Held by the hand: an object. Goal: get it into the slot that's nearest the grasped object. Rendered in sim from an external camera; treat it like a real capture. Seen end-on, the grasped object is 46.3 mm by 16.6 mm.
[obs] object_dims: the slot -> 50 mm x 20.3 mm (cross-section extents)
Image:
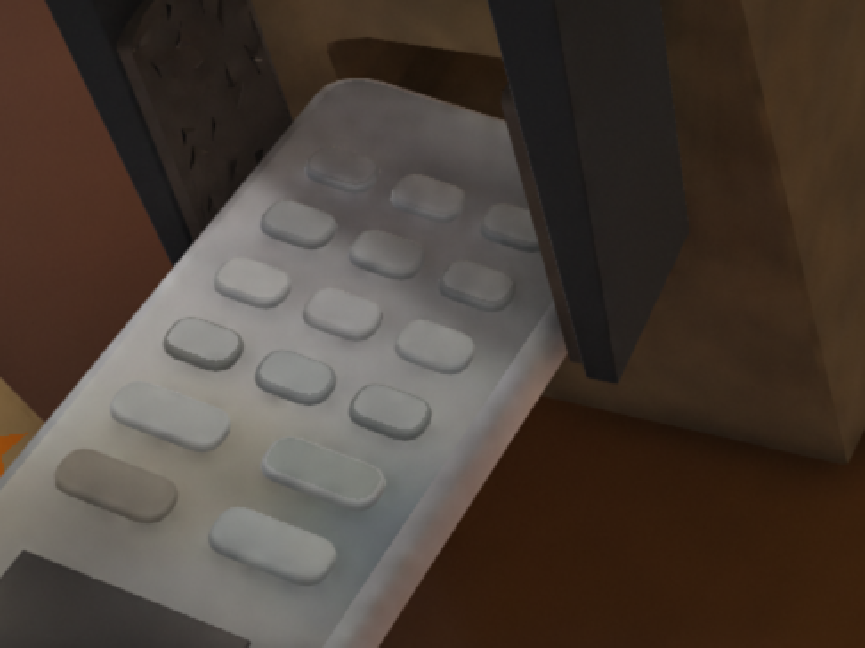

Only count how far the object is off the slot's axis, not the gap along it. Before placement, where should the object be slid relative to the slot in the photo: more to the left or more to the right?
It should be slid more to the left.
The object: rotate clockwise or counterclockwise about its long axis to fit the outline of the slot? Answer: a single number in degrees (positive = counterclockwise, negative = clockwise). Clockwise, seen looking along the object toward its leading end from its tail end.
14.7
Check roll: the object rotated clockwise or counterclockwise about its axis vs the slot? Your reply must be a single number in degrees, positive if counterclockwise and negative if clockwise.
-14.7
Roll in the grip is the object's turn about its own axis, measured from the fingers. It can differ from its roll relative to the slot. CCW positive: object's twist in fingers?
-12.0°
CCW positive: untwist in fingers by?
+12.0°
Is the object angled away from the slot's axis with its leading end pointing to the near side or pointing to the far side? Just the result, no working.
far side
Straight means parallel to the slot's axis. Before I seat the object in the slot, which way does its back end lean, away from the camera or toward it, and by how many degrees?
Toward the camera, by 12.5 degrees.
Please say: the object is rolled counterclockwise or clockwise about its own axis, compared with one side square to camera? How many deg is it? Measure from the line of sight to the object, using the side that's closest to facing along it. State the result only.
23.6° counterclockwise
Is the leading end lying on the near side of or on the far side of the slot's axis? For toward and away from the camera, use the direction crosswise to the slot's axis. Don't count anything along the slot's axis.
far side
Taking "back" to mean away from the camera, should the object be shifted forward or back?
forward
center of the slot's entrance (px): (497, 111)
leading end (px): (491, 151)
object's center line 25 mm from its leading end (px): (413, 258)
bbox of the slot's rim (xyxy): [329, 38, 670, 185]
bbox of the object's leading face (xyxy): [352, 74, 638, 227]
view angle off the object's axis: 41.6°
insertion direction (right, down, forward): [0.48, -0.69, 0.54]
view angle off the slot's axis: 53.3°
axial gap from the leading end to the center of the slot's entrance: 3.5 mm
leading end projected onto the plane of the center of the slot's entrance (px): (502, 134)
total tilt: 12.7°
